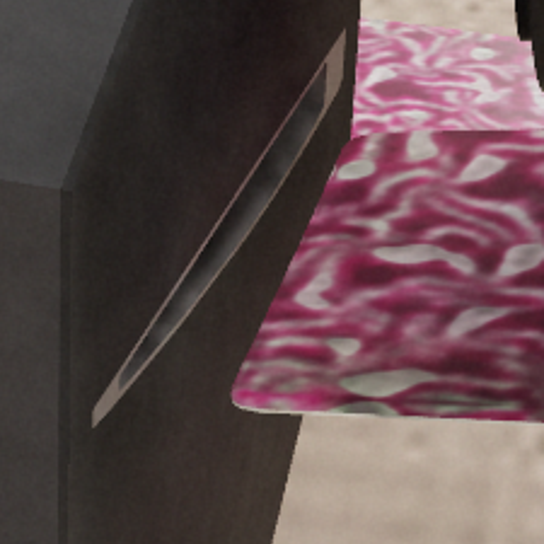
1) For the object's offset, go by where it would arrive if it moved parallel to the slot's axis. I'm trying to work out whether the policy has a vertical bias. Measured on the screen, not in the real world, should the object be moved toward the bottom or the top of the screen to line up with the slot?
Top
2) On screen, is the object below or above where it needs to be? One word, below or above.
below
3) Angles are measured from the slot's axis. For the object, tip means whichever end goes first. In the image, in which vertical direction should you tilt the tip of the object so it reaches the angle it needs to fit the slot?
Up
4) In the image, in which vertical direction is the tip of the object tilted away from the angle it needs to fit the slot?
Down
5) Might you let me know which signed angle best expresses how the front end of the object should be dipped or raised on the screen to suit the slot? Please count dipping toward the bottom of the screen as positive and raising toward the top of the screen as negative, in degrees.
-8°
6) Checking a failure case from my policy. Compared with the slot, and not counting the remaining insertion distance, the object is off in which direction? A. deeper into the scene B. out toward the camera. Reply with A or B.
A
